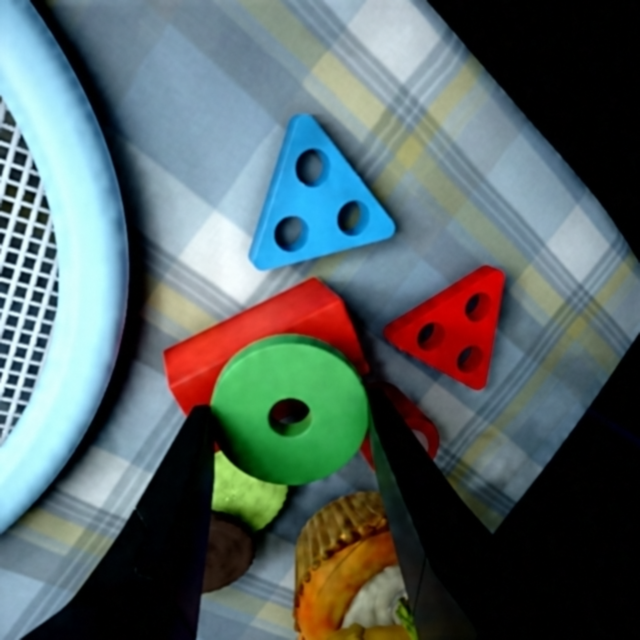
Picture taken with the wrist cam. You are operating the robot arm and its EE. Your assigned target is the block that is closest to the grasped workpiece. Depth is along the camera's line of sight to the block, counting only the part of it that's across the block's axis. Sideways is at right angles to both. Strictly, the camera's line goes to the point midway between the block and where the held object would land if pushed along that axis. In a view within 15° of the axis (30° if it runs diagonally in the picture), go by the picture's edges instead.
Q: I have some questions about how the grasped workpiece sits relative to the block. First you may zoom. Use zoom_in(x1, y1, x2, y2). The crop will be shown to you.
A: zoom_in(90, 210, 450, 570)
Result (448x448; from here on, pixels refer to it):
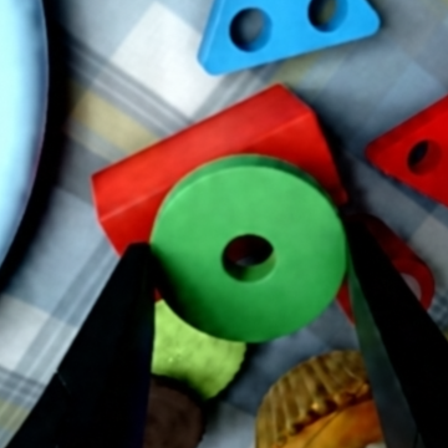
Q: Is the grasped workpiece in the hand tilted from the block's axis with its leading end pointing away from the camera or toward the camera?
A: Away
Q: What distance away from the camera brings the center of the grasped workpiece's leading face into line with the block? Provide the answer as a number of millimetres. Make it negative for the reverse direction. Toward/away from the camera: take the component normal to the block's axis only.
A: -0.4
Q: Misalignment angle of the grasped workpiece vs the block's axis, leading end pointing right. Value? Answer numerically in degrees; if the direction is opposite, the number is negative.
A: 13
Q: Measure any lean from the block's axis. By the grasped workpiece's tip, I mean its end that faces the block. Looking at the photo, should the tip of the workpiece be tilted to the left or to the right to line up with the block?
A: To the left.
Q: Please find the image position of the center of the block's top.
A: (230, 210)
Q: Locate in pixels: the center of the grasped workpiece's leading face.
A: (249, 242)
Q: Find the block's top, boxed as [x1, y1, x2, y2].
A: [94, 109, 351, 309]
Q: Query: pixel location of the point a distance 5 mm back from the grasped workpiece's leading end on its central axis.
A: (249, 252)
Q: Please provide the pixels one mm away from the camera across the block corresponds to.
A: 3.5
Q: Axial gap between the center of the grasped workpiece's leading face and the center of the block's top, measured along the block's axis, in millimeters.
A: 16.7 mm
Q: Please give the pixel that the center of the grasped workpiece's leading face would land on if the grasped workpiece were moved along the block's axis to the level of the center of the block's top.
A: (231, 211)
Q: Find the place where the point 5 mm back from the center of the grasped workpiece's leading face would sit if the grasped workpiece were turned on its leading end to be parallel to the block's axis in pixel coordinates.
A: (254, 252)
